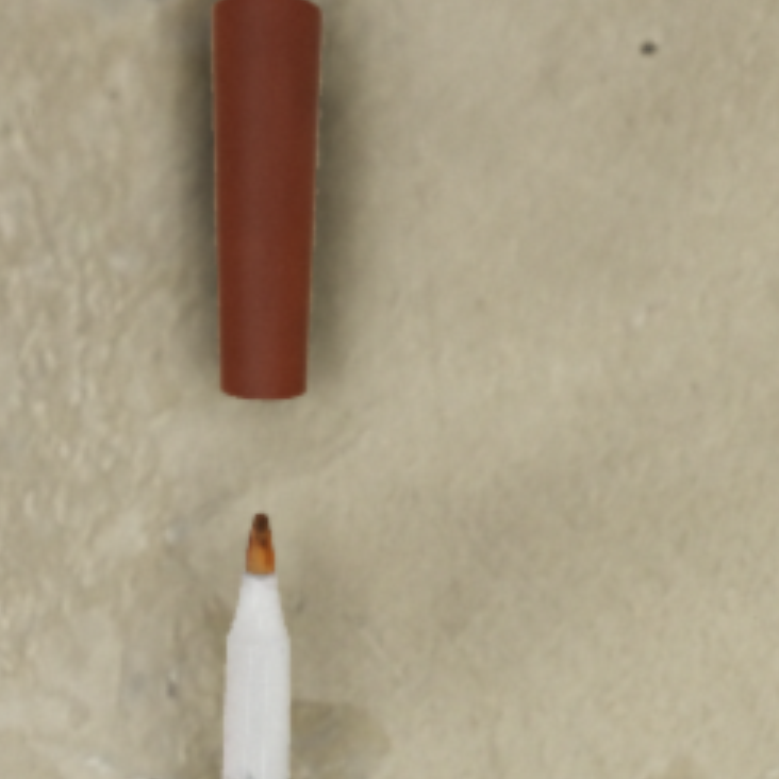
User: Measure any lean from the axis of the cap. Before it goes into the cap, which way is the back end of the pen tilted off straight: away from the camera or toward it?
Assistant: The back end is tilted 14° toward the camera.
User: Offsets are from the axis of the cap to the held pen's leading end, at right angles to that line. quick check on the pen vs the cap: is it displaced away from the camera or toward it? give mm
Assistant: toward the camera, 9 mm
